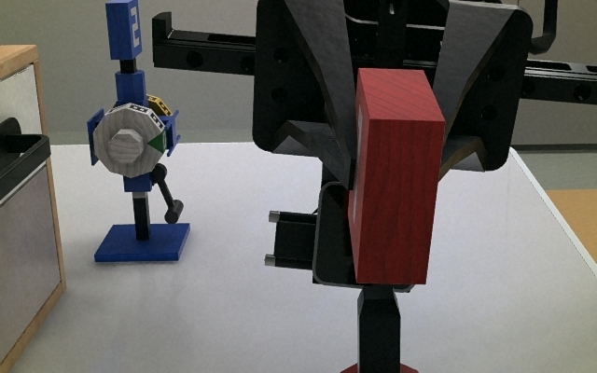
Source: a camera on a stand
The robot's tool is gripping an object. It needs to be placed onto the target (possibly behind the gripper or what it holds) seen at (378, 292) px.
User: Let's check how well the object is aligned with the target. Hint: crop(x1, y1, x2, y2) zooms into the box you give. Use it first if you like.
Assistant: crop(280, 130, 510, 360)
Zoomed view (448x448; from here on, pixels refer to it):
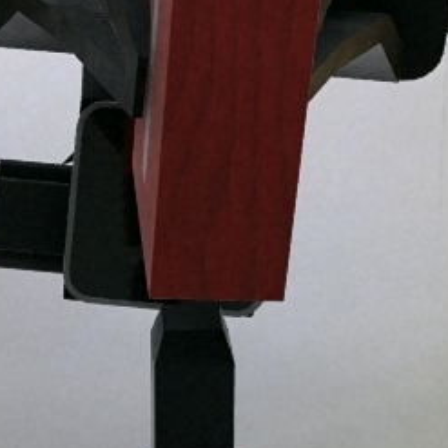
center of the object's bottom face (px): (202,229)
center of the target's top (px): (190,317)
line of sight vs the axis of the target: 64°
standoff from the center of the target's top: 12 mm
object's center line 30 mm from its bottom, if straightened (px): (203,37)
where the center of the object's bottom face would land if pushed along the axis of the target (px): (202,302)
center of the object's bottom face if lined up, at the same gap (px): (191,242)
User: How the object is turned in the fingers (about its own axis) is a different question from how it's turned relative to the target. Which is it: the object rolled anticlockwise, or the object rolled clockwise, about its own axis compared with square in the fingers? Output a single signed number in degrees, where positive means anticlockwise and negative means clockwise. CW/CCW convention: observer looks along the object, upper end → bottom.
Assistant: 5
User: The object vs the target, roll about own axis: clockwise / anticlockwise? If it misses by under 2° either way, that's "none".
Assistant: anticlockwise
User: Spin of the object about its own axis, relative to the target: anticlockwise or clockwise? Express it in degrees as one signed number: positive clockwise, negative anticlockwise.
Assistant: -7
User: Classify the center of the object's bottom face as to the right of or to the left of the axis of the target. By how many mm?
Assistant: right, 2 mm
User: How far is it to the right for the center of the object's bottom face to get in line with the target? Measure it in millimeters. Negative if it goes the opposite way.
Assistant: -2
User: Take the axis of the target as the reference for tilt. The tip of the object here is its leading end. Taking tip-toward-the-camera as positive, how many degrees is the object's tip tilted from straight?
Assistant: -7 degrees
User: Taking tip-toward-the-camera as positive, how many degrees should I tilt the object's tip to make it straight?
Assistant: 7 degrees
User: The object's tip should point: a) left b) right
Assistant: b
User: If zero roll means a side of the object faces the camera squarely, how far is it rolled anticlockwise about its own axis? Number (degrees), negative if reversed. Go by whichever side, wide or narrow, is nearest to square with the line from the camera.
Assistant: 8
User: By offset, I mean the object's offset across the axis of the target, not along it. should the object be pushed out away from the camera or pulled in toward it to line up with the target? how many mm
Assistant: pulled in toward the camera, 5 mm
